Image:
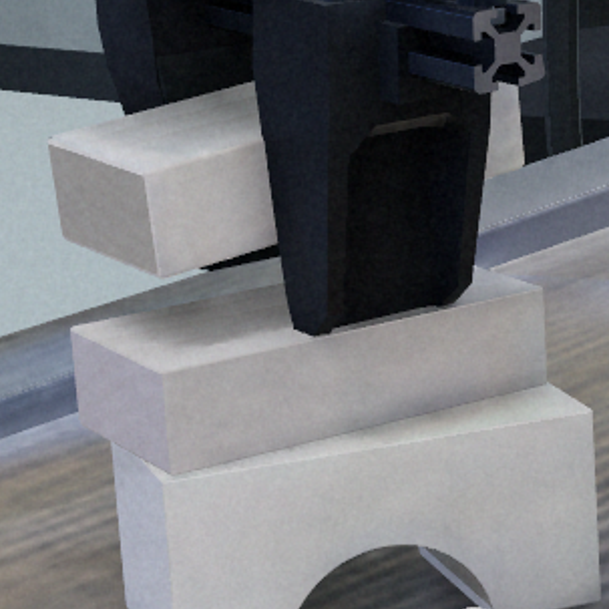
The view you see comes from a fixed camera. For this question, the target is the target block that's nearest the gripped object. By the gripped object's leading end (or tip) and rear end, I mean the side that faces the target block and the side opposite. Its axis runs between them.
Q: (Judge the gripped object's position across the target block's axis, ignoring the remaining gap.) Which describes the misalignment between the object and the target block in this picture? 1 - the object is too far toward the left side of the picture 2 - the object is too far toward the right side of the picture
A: 1

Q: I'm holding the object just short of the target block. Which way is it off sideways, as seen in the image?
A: Left.

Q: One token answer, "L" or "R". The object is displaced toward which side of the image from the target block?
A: L

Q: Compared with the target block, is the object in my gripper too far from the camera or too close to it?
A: It's too far from the camera.

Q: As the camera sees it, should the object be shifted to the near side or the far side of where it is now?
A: the near side

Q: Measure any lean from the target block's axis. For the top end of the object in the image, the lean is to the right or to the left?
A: left

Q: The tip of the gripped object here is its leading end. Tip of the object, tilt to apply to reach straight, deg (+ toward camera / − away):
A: 4°

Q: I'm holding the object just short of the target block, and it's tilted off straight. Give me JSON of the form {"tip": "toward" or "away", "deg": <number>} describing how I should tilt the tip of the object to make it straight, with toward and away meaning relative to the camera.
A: {"tip": "toward", "deg": 4}
